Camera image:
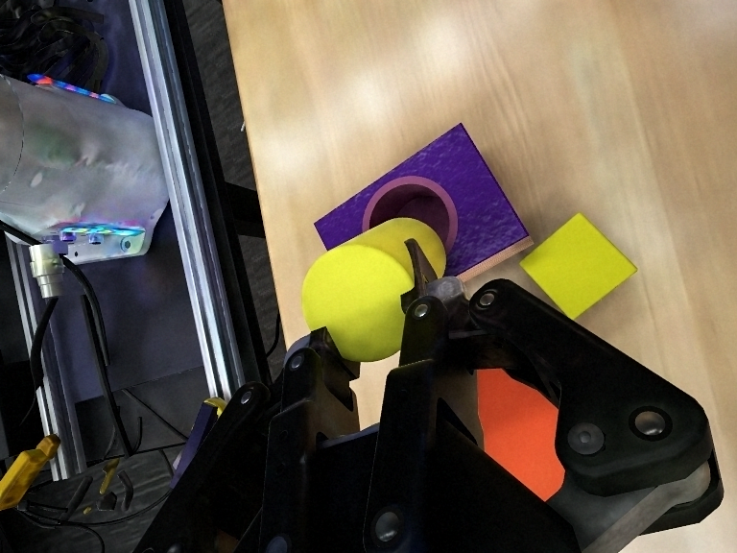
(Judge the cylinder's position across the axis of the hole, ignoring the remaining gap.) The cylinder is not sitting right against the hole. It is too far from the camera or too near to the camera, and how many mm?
Too near to the camera, by 4 mm.
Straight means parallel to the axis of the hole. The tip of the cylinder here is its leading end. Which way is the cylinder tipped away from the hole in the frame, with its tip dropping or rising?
rising
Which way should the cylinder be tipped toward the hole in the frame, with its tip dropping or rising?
dropping
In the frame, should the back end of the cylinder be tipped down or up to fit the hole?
up
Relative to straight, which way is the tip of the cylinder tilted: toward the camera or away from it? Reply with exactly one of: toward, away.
away
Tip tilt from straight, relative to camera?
9° away from the camera.
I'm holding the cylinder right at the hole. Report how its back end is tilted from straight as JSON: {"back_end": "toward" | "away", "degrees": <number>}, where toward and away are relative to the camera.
{"back_end": "toward", "degrees": 9}
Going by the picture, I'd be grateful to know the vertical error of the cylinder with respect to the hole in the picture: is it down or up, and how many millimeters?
Down, 16 mm
